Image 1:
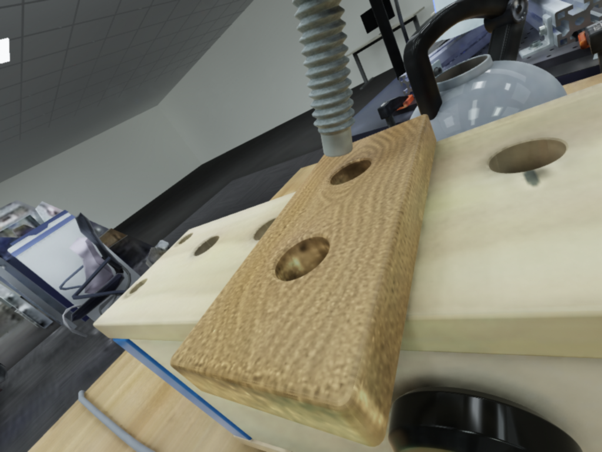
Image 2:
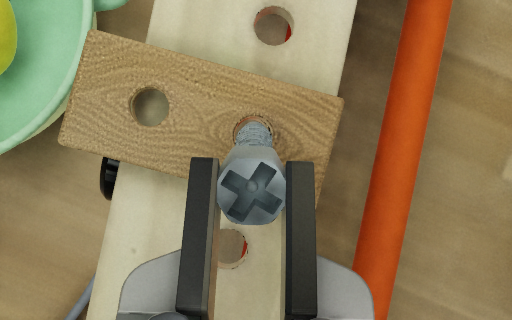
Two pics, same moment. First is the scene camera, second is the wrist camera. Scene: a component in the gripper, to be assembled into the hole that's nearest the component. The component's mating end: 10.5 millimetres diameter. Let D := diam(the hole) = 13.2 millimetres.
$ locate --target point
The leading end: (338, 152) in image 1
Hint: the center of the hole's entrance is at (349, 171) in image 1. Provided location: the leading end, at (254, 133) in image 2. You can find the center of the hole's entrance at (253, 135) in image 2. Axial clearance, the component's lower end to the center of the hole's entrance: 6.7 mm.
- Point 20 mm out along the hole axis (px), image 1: (317, 108)
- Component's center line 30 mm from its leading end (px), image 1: (321, 27)
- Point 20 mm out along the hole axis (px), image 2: (254, 132)
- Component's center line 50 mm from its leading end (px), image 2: (251, 189)
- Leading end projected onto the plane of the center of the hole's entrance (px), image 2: (253, 134)
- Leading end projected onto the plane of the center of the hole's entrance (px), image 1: (348, 171)
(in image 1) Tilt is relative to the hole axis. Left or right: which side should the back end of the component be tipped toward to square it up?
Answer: Left
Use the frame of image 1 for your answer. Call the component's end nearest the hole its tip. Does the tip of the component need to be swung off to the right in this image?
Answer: Yes.
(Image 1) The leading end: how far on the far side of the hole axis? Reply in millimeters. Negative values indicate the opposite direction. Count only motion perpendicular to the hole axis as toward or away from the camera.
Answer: 0
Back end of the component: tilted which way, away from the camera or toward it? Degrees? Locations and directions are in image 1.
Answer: Toward the camera, 6°
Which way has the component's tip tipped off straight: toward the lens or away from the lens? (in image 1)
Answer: Away from the lens, by 6°.
